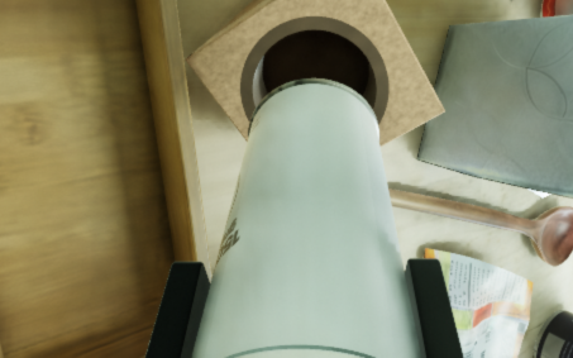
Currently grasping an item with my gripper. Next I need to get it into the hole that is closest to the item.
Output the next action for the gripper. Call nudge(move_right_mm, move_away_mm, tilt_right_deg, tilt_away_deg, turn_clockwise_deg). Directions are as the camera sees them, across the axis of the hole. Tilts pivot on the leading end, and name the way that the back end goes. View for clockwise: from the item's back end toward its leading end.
nudge(-0.8, -7.1, -1, -9, 0)
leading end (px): (313, 138)
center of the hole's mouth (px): (314, 93)
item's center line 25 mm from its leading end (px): (312, 176)
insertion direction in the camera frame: [0.03, -0.43, 0.90]
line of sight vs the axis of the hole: 17 deg
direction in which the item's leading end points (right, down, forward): [0.02, -0.56, 0.83]
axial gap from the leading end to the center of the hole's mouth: 36.1 mm
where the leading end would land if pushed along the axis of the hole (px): (315, 107)
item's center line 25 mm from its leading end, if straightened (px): (312, 166)
